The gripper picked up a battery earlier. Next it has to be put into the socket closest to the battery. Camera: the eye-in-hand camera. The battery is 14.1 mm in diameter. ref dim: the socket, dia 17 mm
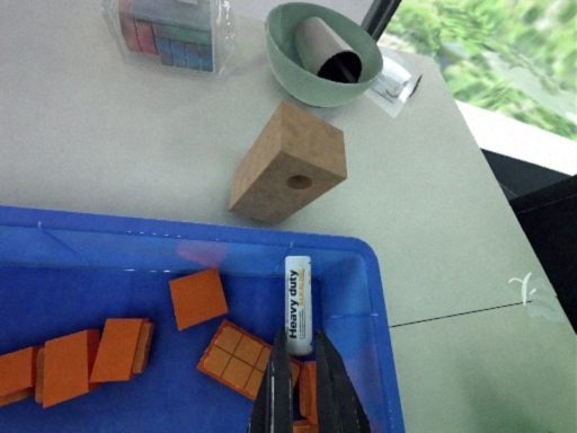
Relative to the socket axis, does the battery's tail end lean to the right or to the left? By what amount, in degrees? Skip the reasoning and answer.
1 deg right

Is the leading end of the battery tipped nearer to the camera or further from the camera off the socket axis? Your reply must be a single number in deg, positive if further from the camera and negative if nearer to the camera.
-11

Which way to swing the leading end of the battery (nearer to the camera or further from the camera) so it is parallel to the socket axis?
further

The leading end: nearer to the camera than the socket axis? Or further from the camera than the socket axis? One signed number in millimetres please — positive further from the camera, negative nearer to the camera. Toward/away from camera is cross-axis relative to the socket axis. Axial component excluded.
2.1
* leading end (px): [297, 256]
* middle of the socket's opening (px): [299, 182]
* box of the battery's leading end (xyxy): [285, 255, 310, 257]
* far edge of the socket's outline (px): [299, 189]
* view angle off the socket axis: 57 deg
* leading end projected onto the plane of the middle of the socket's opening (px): [298, 184]
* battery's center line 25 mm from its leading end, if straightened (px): [297, 303]
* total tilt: 11 deg
